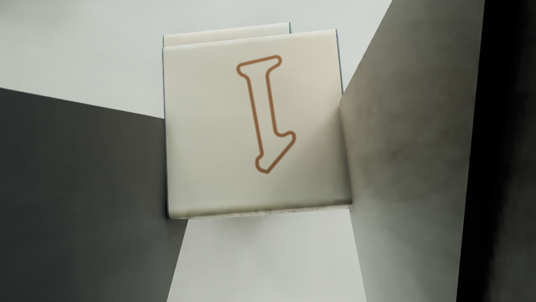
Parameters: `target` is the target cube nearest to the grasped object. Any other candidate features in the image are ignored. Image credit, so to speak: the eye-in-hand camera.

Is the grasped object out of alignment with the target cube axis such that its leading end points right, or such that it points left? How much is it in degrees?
Left, 0.2°
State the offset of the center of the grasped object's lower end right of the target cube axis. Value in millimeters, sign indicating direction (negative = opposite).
9.6
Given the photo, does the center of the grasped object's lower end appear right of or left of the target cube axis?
Right
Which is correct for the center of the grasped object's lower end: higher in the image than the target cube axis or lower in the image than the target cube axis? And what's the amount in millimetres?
Lower, 13.3 mm
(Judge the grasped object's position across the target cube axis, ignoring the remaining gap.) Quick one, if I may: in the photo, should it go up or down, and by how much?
Up, 13.3 mm
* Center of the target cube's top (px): (228, 88)
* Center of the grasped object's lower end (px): (269, 145)
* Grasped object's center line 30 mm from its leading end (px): (248, 120)
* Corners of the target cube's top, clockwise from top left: (161, 33), (290, 19), (301, 148), (165, 159)
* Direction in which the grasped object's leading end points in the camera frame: [0.12, 0.21, 0.97]
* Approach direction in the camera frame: [0.12, 0.21, 0.97]
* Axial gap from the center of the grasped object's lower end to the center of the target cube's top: 1.2 mm
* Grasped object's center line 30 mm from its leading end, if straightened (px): (248, 118)
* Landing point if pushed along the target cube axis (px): (270, 145)
